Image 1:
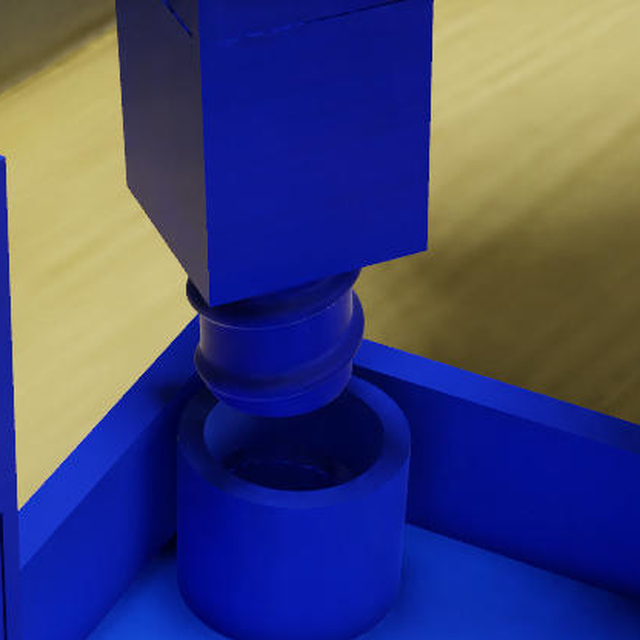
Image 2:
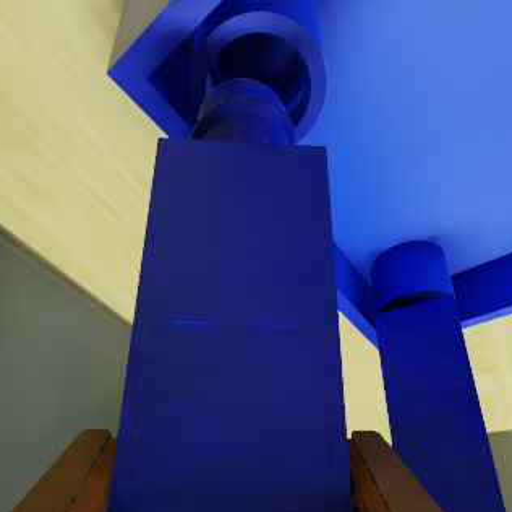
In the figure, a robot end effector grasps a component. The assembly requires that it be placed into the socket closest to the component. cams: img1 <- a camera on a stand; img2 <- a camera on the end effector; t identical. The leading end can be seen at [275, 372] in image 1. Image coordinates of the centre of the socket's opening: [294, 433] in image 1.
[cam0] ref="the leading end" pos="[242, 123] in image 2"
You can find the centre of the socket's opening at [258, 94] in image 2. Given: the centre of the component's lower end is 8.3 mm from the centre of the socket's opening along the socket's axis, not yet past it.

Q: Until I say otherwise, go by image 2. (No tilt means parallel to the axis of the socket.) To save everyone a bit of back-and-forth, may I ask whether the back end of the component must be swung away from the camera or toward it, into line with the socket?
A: Toward
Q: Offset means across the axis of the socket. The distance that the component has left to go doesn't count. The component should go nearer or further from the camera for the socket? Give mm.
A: Nearer, 1 mm.
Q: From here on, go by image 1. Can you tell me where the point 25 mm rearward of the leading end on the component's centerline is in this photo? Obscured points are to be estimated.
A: [272, 217]
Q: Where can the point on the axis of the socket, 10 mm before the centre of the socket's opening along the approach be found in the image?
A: [297, 374]
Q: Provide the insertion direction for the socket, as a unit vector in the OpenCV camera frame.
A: [-0.01, 0.78, 0.62]
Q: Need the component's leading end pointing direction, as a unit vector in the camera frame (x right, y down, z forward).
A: [0.03, 0.77, 0.63]
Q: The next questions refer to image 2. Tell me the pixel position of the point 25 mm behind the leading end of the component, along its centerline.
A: [239, 207]
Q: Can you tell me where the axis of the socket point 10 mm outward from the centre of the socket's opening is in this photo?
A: [258, 122]
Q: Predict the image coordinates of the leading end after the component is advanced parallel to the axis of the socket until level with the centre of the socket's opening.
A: [242, 100]
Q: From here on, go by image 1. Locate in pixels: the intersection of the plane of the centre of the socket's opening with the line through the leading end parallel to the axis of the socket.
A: [273, 420]
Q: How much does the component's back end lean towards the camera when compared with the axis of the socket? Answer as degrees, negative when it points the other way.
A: 1
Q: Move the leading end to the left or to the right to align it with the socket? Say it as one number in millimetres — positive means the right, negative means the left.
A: 3
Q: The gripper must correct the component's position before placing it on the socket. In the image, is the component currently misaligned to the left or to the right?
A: To the left
